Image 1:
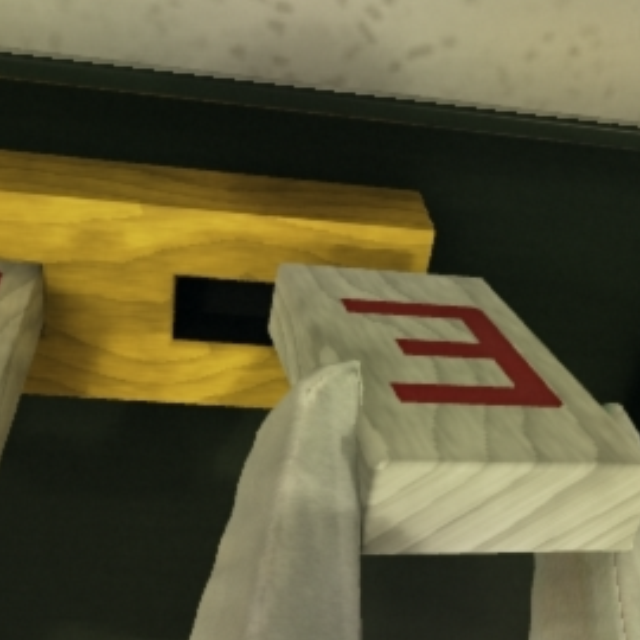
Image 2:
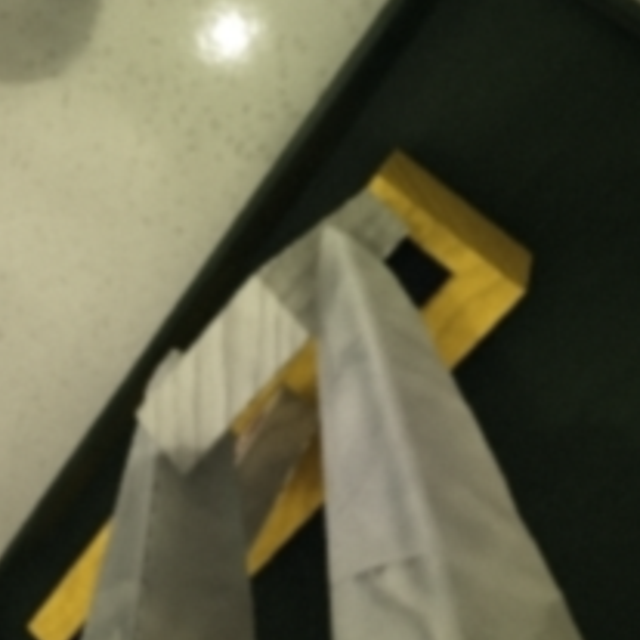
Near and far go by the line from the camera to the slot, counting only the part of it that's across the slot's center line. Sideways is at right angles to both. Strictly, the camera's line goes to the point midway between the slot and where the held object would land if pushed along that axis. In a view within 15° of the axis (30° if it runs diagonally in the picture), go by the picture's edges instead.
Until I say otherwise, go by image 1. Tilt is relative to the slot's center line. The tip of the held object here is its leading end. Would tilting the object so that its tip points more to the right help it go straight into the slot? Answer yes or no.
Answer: yes
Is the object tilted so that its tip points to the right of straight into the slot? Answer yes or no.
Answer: no
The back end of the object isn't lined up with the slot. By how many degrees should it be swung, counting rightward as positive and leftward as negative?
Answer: -9°
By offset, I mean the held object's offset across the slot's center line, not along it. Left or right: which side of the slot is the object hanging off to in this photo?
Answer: right
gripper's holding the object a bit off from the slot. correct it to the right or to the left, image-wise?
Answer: to the left
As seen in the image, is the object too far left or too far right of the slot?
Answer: Too far right
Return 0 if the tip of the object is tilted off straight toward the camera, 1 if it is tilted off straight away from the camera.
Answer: 1
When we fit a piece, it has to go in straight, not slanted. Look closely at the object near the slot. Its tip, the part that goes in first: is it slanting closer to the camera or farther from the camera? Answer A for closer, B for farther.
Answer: B
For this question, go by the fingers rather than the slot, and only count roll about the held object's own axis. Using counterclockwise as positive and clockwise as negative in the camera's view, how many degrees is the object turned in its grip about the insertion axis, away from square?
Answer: +12°
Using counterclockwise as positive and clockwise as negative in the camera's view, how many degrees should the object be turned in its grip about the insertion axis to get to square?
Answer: -12°
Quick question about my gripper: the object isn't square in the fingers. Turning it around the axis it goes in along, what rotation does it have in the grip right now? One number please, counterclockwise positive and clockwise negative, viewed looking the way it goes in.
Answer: 12°
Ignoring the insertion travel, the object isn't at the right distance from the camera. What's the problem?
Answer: It's too close to the camera.
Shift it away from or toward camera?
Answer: Away
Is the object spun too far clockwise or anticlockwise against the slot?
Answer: clockwise
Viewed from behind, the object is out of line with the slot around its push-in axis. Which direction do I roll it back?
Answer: Counterclockwise
